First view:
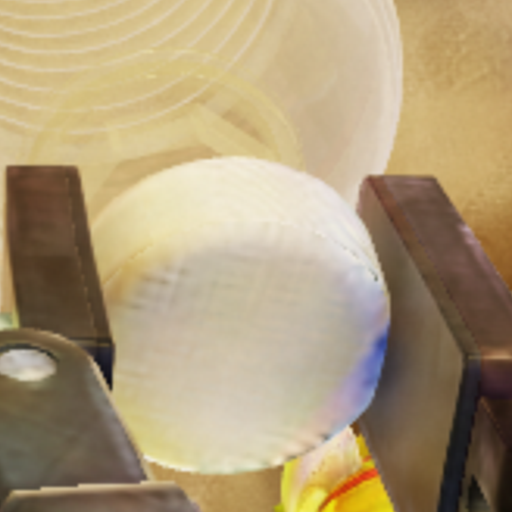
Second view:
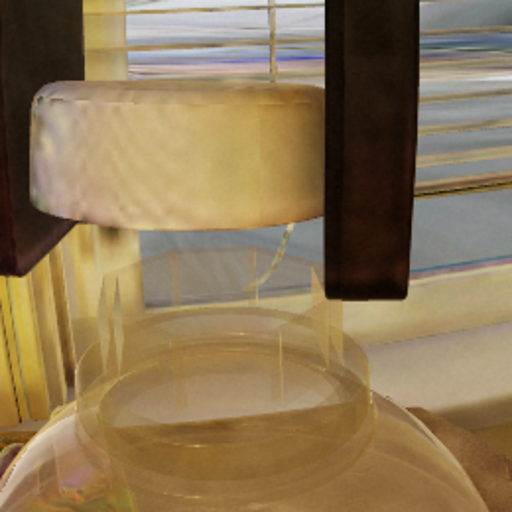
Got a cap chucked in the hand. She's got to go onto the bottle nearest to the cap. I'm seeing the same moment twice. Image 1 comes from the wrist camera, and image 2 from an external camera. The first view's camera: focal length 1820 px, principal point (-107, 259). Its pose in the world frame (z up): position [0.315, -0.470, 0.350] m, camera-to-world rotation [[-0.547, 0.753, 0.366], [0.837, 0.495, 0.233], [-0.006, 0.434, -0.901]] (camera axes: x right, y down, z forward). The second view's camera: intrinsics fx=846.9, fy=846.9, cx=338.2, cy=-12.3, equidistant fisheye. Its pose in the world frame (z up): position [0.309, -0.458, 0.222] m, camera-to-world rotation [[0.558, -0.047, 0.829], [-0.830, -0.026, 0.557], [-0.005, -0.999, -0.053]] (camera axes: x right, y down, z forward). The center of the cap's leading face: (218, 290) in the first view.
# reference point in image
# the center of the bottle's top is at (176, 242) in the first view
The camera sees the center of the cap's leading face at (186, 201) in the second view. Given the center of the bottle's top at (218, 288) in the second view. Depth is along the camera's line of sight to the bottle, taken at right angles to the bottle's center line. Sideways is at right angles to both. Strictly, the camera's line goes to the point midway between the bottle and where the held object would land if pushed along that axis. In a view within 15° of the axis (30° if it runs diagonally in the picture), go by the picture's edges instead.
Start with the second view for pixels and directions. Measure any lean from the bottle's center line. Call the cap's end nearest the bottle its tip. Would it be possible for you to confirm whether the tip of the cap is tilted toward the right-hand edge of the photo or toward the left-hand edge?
It is tilted toward the left-hand edge.
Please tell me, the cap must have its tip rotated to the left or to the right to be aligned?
To the right.
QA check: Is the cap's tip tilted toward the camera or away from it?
The tip is tilted 8° toward the camera.
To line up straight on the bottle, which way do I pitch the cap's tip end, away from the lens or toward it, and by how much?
Away from the lens, 8°
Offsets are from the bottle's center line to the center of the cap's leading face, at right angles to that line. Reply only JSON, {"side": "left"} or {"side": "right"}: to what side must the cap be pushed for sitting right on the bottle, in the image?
{"side": "right"}
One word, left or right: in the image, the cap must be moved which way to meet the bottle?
right
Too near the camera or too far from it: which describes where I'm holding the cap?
Too far from it.
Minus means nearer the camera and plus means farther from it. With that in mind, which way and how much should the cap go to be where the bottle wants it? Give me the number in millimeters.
-1 mm
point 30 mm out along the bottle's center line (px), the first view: (225, 397)
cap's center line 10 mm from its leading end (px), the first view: (233, 354)
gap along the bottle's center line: 8 mm
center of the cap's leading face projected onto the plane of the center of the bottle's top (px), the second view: (190, 283)
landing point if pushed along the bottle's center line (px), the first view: (205, 251)
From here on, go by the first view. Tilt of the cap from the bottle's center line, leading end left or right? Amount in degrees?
right, 3 degrees
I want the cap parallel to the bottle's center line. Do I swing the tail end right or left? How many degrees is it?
right, 3 degrees
